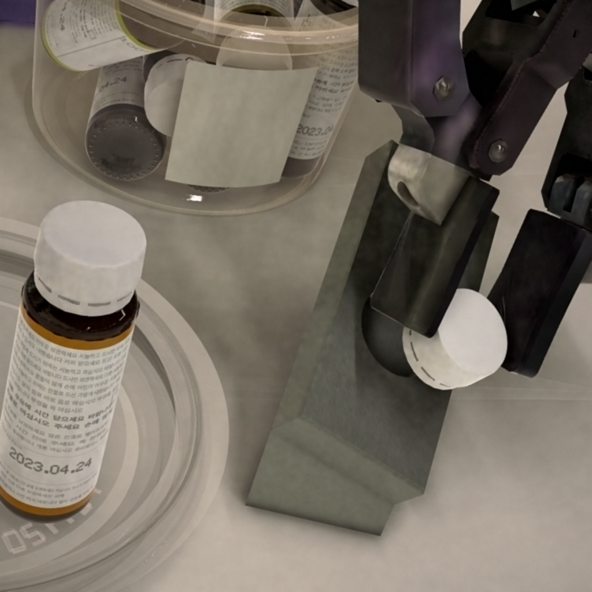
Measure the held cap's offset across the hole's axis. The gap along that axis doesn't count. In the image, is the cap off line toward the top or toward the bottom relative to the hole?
Toward the bottom
